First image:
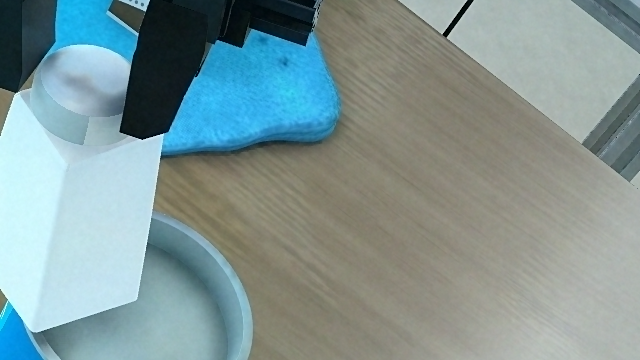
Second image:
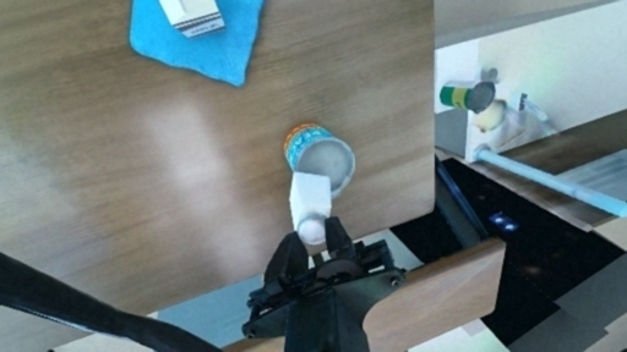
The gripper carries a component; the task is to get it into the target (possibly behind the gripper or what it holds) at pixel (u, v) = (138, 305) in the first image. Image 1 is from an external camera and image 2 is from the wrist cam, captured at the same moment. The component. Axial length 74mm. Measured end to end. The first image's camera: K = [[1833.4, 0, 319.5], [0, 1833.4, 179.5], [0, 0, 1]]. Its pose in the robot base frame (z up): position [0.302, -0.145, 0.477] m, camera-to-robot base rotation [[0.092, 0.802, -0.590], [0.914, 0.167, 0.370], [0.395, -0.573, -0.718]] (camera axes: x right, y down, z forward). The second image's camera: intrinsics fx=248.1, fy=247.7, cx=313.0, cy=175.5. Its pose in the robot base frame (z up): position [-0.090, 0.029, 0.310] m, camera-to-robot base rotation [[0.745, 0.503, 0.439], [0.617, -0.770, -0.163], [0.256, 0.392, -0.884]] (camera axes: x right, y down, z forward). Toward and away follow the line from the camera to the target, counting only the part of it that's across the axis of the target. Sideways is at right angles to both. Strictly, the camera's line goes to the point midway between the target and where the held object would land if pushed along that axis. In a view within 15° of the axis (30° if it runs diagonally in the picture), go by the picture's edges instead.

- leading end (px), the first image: (50, 269)
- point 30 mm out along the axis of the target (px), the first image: (176, 244)
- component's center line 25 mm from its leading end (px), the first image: (65, 207)
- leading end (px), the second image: (308, 187)
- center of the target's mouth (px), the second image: (325, 168)
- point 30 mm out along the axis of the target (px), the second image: (335, 180)
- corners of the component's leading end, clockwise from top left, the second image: (293, 171), (329, 176), (322, 203), (288, 198)
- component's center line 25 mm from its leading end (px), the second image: (310, 200)
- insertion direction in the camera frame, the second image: [-0.26, -0.39, 0.88]
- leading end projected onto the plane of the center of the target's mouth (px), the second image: (307, 185)
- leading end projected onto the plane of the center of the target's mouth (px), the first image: (44, 279)
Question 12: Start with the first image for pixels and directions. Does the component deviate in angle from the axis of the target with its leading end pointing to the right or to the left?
right
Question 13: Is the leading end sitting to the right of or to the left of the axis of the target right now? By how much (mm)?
25.4 mm left
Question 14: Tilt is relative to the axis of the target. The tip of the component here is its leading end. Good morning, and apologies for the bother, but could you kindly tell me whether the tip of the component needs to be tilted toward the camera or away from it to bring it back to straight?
Away
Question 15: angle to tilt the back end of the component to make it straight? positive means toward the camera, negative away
+2°
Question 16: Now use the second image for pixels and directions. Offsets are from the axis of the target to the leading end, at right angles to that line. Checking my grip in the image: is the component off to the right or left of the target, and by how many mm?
Left, 19.7 mm
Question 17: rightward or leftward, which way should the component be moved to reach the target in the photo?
rightward
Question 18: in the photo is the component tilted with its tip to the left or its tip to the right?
right
